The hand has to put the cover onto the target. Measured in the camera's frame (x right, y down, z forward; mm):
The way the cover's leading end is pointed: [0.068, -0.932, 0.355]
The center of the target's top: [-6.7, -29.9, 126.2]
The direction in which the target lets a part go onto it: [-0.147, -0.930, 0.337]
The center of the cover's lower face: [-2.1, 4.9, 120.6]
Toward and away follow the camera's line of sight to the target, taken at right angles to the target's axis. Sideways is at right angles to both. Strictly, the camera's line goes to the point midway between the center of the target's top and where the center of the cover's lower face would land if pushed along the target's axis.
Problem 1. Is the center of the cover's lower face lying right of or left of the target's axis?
Left
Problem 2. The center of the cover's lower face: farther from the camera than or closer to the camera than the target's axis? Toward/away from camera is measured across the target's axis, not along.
Farther
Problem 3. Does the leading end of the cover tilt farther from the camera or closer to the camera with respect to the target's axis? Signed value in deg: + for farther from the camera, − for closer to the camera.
+1
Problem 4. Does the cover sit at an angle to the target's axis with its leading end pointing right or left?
Right
